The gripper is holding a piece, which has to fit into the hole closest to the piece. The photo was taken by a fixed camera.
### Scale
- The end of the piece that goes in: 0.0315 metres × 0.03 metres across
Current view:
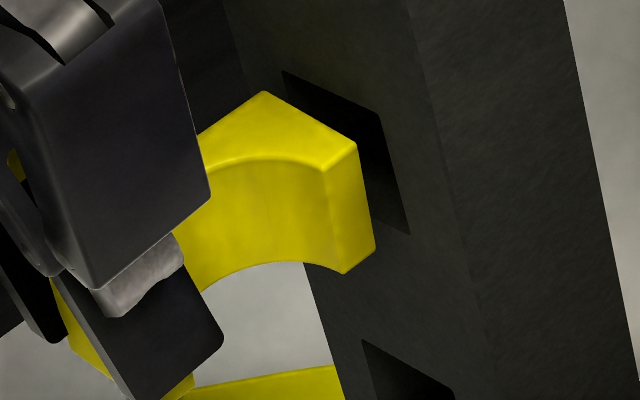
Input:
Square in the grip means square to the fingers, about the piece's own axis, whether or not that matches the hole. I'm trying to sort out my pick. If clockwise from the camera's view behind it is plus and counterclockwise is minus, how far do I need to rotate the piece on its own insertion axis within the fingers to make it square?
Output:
-12°
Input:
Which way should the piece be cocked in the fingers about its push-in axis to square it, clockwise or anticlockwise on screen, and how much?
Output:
anticlockwise, 12°
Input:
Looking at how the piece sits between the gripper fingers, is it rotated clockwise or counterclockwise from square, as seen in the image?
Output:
Clockwise
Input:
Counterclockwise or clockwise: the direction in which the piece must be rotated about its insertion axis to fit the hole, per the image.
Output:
counterclockwise
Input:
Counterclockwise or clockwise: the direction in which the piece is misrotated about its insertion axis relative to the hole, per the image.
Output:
clockwise
